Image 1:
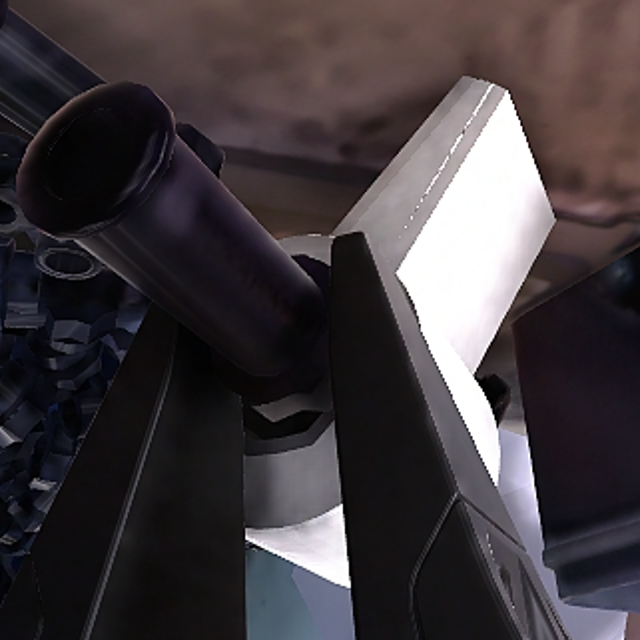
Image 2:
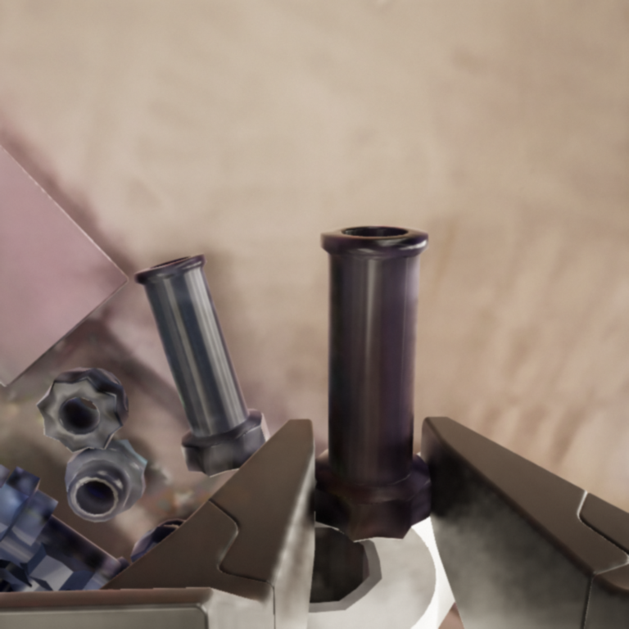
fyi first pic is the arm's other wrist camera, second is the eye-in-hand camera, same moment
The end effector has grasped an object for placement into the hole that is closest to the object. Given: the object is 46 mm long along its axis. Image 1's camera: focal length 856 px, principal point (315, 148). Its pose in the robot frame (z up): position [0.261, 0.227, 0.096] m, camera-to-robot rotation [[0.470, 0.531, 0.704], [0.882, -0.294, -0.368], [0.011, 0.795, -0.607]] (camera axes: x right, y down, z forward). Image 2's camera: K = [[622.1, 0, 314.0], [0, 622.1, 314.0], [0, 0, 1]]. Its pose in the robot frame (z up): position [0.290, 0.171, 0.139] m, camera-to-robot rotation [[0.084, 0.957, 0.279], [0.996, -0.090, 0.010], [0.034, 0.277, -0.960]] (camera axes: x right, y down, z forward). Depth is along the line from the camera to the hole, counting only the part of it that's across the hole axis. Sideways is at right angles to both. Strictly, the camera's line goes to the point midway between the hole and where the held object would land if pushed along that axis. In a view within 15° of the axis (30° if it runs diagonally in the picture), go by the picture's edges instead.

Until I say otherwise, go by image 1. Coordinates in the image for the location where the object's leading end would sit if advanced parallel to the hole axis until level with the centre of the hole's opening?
(341, 384)
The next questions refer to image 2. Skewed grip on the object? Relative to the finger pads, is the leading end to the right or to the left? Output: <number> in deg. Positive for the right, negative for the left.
0
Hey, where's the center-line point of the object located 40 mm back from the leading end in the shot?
(373, 271)
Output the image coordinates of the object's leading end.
(369, 508)
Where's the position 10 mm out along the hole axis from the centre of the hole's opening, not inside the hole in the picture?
(311, 512)
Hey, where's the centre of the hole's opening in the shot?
(311, 561)
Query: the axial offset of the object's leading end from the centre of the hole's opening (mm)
13.3 mm
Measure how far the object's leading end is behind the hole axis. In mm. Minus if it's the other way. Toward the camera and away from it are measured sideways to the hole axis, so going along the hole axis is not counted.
-3.2
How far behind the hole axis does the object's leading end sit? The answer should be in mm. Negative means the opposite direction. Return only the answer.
-3.2
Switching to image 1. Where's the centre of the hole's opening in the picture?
(279, 368)
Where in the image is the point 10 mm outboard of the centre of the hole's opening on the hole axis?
(248, 341)
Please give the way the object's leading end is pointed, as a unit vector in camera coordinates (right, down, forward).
[0.40, 0.55, 0.73]
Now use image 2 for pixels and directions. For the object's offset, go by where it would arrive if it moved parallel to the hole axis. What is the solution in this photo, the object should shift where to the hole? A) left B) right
A
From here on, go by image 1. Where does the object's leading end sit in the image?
(302, 347)
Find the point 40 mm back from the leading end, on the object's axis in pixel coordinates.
(125, 185)
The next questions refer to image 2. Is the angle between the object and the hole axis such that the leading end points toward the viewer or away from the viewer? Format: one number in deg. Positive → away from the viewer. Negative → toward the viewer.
0
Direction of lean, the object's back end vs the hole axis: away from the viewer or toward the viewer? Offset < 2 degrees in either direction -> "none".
none
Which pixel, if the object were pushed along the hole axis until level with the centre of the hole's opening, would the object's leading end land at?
(367, 576)
